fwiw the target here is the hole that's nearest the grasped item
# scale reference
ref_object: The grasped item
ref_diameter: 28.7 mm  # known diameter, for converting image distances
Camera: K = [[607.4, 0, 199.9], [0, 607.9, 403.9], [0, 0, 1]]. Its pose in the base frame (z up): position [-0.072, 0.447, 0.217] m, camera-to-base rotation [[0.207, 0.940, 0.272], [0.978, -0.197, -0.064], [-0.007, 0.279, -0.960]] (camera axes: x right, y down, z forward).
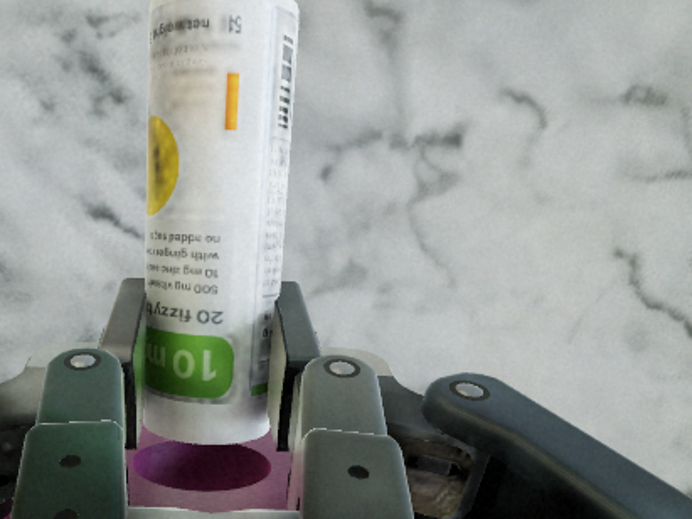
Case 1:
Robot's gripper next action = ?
Shift the grasped item 0.8 mm left and 5.1 mm closer to the camera. Then guide it straight in.

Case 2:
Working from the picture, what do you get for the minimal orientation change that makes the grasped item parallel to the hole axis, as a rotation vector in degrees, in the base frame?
[0, 0, 0]

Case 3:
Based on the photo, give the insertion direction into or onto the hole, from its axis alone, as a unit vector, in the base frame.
[0.97, -0.24, 0.00]

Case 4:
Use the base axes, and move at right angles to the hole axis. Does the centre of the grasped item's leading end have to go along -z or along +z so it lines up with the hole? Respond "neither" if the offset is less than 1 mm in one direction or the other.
+z
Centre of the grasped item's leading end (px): (206,422)
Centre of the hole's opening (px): (201,462)
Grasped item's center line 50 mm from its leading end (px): (216,188)
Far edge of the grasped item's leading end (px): (207,405)
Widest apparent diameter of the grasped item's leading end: 126 px
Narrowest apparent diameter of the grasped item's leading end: 40 px
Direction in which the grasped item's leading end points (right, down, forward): [-0.04, 0.96, 0.28]
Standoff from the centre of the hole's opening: 7.6 mm
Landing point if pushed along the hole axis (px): (205,454)
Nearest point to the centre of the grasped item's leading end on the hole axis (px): (202,430)
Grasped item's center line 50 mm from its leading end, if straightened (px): (215,188)
